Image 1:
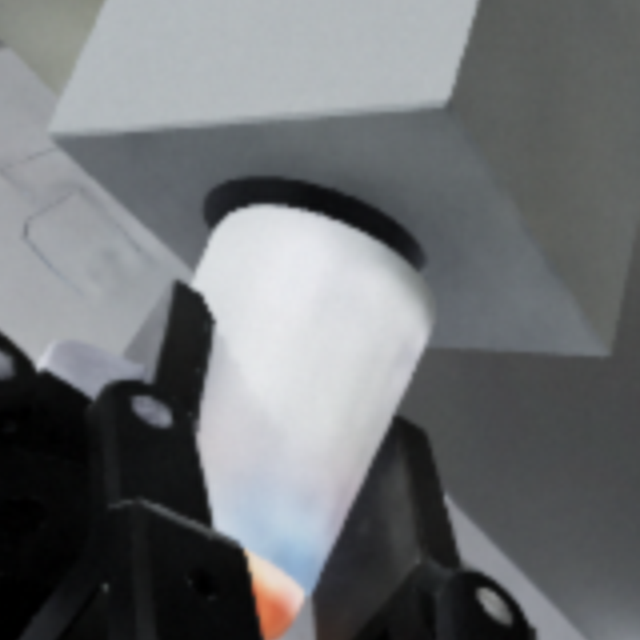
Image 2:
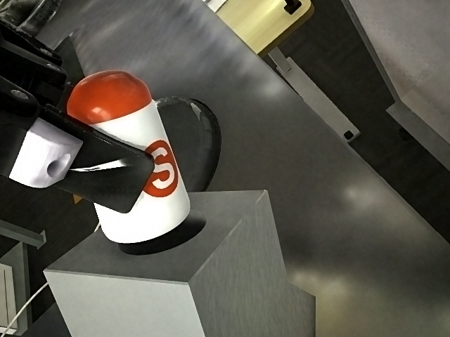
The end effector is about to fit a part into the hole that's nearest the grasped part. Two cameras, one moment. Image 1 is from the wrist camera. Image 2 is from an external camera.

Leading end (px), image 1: (325, 272)
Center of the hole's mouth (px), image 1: (313, 242)
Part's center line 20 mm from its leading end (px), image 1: (274, 389)
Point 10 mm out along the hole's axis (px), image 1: (294, 298)
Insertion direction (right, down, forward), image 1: [0.31, -0.87, 0.39]
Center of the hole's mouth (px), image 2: (162, 230)
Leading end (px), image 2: (147, 217)
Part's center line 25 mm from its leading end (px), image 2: (129, 161)
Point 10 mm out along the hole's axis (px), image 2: (155, 207)
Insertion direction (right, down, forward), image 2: [0.24, 0.92, 0.32]
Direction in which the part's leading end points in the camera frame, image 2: [0.21, 0.89, 0.40]
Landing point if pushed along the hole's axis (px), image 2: (152, 230)
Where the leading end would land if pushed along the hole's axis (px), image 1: (336, 239)
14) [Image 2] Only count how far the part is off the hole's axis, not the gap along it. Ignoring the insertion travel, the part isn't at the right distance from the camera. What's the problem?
It's too far from the camera.
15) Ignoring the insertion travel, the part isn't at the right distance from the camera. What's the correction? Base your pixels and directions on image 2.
Bring it closer to the camera.
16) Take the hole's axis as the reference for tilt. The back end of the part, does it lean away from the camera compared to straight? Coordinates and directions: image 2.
No
